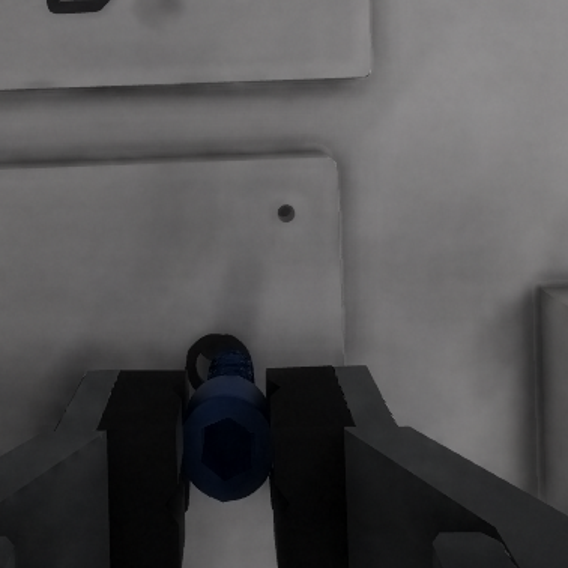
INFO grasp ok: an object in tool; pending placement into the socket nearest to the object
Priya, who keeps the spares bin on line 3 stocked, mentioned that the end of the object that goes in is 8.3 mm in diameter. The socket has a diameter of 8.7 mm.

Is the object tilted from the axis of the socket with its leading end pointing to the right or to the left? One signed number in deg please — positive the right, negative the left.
+3
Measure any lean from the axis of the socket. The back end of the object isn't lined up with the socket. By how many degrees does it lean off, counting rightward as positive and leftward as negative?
-3°
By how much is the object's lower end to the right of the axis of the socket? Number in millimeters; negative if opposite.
+2
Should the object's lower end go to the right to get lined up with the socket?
no
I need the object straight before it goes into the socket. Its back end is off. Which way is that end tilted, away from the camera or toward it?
Toward the camera.
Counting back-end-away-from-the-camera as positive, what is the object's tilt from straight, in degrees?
-11 degrees
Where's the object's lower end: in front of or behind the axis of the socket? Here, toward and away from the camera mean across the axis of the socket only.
in front
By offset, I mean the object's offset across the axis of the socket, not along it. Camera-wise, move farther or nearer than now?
Farther
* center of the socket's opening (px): (218, 366)
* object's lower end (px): (231, 372)
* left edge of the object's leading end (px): (208, 373)
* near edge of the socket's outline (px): (217, 343)
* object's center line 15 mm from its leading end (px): (229, 405)
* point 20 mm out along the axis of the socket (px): (221, 434)
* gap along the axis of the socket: 5 mm
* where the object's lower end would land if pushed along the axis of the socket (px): (229, 357)
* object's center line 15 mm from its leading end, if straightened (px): (235, 424)
